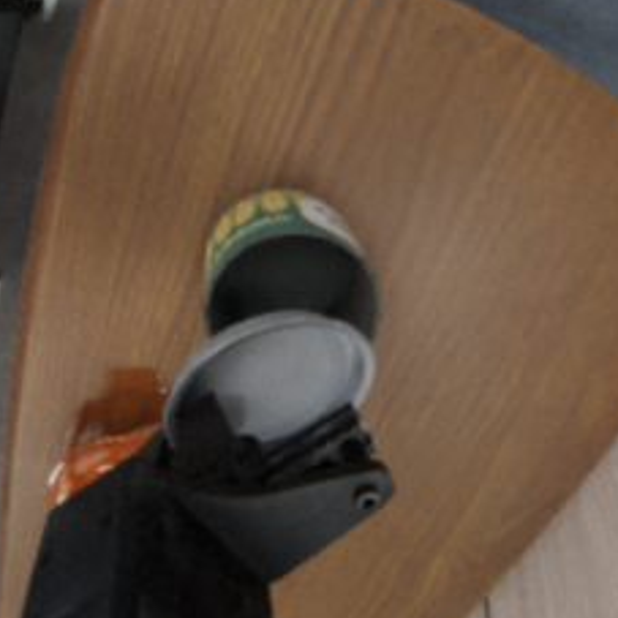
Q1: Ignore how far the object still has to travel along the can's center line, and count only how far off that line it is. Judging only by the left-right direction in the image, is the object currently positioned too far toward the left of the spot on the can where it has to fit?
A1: Yes

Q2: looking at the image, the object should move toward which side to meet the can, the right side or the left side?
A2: the right side

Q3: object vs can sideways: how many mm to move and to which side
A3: 13.6 mm, right

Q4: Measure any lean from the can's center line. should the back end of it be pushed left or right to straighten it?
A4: left

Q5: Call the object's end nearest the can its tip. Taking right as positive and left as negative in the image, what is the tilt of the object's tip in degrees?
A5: -13°

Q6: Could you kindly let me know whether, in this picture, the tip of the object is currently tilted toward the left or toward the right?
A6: The tip is tilted toward the left.

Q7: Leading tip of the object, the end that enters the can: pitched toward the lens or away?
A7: Toward the lens

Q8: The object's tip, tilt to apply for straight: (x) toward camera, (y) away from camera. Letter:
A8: y

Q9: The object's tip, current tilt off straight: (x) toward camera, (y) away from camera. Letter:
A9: x
